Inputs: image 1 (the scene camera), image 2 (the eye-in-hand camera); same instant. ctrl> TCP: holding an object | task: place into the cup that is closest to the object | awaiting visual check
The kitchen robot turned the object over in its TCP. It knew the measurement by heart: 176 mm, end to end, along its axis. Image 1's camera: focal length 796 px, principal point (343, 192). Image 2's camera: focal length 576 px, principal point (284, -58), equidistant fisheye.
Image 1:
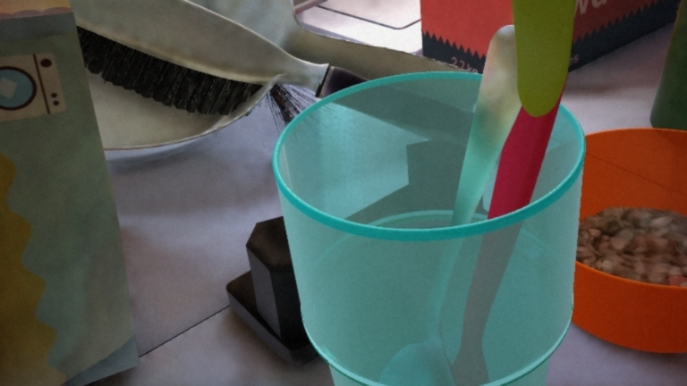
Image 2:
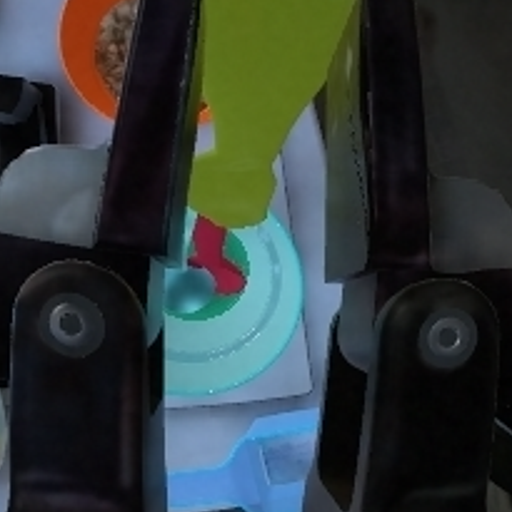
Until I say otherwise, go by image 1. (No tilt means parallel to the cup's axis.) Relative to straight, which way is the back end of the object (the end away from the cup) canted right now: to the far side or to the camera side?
Far side
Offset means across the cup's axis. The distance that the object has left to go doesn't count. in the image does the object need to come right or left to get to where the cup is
left
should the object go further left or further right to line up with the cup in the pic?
further left
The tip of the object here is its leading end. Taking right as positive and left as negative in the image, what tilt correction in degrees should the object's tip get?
8.2°
